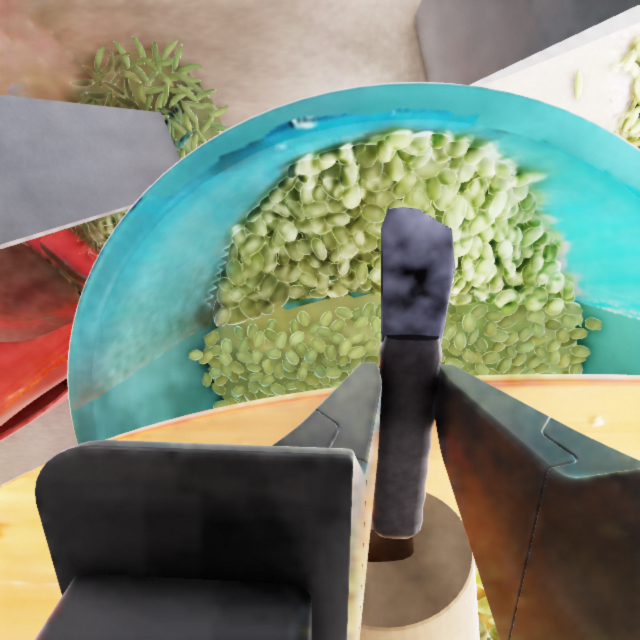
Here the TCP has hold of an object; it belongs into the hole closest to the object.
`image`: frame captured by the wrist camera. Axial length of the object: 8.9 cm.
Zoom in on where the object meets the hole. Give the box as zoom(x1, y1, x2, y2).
zoom(240, 350, 470, 580)
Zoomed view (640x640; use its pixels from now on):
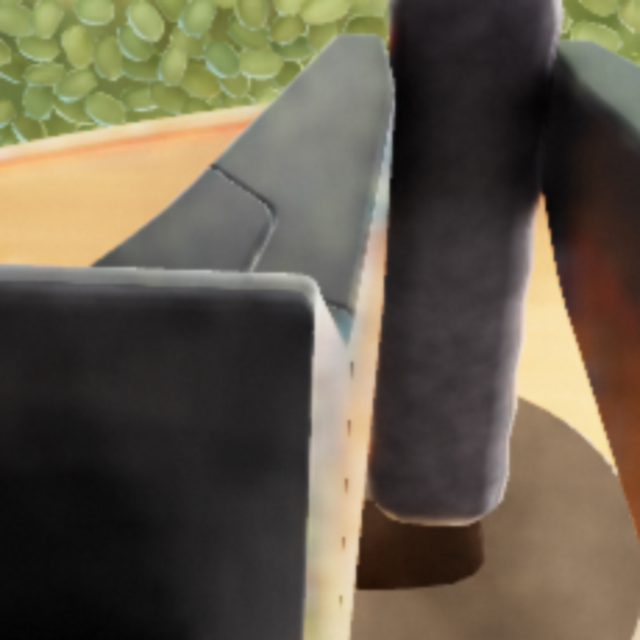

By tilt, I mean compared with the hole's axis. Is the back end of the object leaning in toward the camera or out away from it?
toward

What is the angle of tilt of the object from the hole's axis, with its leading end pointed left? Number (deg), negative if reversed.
10

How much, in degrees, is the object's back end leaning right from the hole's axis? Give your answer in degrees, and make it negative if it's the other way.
10

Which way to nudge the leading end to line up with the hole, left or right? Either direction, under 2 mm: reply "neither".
left

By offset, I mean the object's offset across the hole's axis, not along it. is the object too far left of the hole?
no

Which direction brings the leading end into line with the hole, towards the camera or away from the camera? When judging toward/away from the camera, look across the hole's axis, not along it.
away

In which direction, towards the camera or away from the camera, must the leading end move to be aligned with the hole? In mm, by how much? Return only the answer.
away, 2.9 mm
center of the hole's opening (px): (403, 540)
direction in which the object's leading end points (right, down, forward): [-0.01, 0.92, 0.39]
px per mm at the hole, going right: 9.6
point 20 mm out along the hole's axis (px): (379, 391)
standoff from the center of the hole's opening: 7.3 mm
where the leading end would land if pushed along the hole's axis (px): (437, 560)
